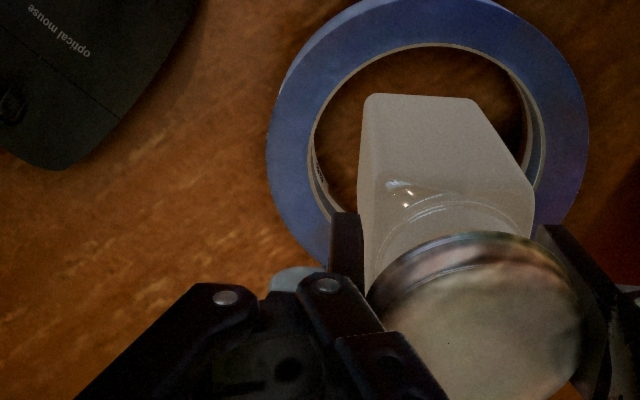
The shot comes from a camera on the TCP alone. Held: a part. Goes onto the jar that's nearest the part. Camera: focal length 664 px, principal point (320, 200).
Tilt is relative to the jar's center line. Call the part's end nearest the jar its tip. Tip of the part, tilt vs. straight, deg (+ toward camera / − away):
9°
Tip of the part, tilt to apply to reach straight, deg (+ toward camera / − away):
-9°
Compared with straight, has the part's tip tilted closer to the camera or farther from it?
Closer to the camera.
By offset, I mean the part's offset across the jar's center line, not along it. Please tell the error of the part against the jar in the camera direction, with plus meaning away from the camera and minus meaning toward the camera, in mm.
-4.9 mm
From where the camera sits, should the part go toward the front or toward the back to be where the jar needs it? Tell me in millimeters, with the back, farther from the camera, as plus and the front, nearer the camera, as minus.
+4.9 mm
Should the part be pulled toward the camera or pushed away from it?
pushed
